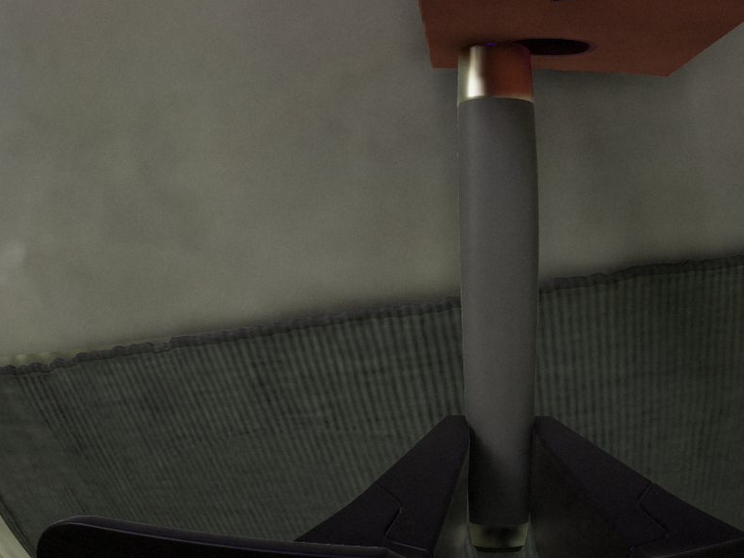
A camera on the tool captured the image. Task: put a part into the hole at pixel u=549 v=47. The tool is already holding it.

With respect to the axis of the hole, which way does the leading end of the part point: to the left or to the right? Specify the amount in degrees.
1 degree left
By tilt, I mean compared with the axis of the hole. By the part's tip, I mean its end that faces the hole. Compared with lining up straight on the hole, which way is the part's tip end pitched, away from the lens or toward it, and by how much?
Away from the lens, 10°
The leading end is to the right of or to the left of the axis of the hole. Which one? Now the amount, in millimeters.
11.0 mm left
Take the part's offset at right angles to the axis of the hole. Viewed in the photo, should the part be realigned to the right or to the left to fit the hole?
Right
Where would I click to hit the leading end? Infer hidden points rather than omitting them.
(494, 50)
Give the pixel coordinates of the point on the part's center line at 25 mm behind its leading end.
(497, 168)
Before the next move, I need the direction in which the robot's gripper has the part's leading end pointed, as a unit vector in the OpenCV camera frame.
[0.00, -1.00, 0.06]
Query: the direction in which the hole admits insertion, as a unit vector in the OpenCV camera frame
[0.00, -0.99, -0.12]
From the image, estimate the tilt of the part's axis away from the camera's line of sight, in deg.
63
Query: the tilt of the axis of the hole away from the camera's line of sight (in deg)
73
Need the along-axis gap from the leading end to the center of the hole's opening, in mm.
0.7
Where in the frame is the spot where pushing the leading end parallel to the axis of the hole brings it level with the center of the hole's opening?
(494, 47)
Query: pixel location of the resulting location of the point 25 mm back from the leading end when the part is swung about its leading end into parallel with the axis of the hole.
(495, 172)
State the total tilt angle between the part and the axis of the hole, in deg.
11
